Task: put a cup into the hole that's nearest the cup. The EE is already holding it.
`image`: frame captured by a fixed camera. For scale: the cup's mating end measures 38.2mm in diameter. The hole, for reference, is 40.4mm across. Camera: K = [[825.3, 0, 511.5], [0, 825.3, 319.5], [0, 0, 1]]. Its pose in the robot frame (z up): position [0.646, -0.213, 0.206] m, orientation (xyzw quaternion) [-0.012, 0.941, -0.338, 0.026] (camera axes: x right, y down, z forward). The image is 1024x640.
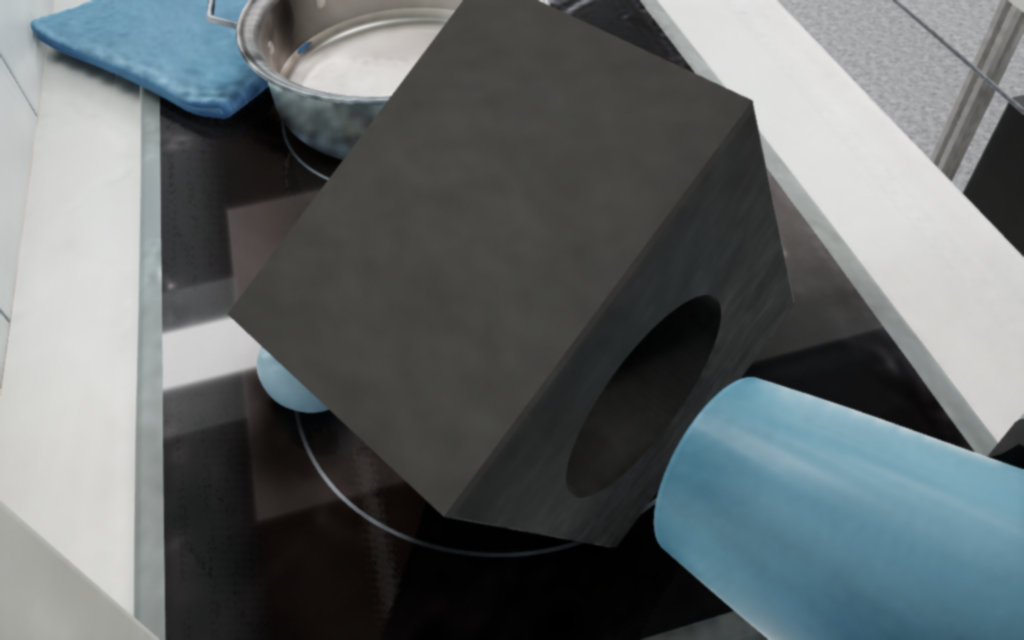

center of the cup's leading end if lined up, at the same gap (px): (718, 450)
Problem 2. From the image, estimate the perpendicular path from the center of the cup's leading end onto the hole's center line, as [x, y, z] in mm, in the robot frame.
[0.0, 0.0, 4.6]
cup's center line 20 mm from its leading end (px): (827, 529)
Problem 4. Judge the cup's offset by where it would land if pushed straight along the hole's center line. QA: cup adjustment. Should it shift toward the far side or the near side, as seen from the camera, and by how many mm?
Near side, 4.0 mm
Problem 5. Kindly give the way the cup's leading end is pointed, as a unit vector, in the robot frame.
[0.72, -0.65, -0.23]
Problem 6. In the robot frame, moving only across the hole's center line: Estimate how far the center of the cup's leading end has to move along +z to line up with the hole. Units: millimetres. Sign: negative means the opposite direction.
4.6
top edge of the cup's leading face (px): (762, 380)
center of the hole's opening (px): (647, 399)
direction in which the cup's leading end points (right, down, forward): [-0.68, -0.36, 0.63]
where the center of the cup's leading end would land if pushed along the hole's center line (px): (644, 414)
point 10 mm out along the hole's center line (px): (696, 434)
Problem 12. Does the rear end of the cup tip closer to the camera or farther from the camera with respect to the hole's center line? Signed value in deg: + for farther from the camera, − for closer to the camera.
-11
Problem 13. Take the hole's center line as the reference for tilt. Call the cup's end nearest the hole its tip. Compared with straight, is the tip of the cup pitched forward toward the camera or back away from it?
The tip is pitched back away from the camera.
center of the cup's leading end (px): (714, 465)
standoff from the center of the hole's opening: 14.3 mm
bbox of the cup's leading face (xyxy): [652, 375, 769, 551]
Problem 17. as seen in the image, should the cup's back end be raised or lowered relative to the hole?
it should be lowered.
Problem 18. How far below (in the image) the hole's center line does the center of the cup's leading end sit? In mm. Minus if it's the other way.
2.3
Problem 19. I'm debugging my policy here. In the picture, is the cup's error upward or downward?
Downward
